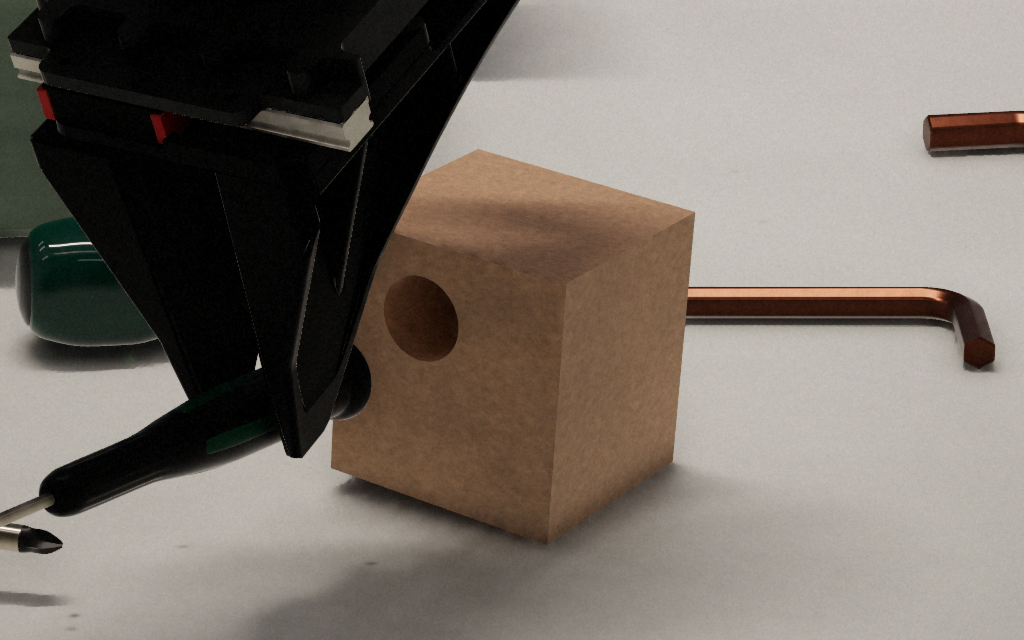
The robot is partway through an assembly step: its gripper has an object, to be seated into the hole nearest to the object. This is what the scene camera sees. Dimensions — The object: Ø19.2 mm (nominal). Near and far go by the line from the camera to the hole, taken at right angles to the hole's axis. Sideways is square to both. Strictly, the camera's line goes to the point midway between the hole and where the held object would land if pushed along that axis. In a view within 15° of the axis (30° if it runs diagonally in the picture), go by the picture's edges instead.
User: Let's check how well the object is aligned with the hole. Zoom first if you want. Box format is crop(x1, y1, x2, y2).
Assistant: crop(100, 150, 530, 580)
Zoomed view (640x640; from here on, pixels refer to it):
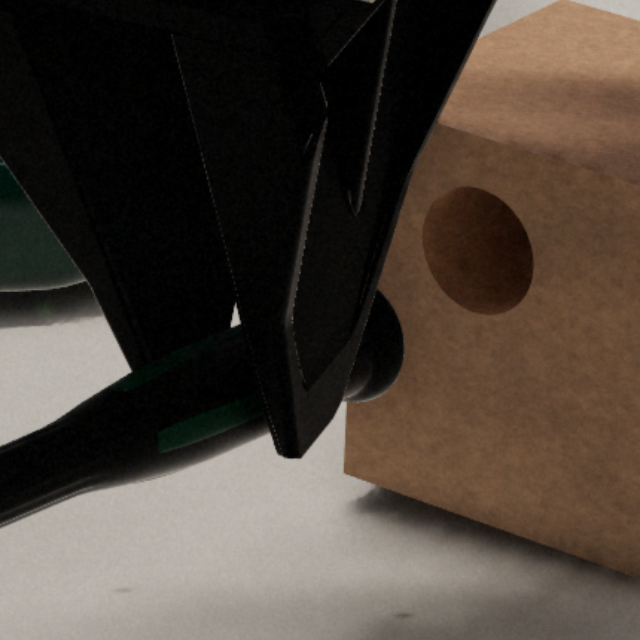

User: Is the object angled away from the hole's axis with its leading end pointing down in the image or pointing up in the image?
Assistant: down

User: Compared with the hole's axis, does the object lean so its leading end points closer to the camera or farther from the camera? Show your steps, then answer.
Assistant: If it were straight, the object would be seen about 42° from end-on
It's seen about 39° from end-on
Its rear end leans 42 - 39 = 3° closer to the camera, so its leading end points farther from the camera
Answer: farther

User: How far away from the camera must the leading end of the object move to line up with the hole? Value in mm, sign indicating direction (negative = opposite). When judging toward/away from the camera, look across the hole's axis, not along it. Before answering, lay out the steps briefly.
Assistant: Leading end at (357, 334), hole at (477, 251)
Gap along the axis ≈ 27.3 mm
Pushed straight in, it lands at (463, 277)
Its miss has a component of 25.3 px farther from the camera
Scale that way ≈ 5.07 px/mm
Offset = 25.3 / 5.07 = 5.0 mm
Answer: -5.0

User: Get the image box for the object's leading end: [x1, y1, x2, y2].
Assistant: [304, 272, 410, 397]

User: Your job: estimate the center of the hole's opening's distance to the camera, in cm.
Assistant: 73.5 cm
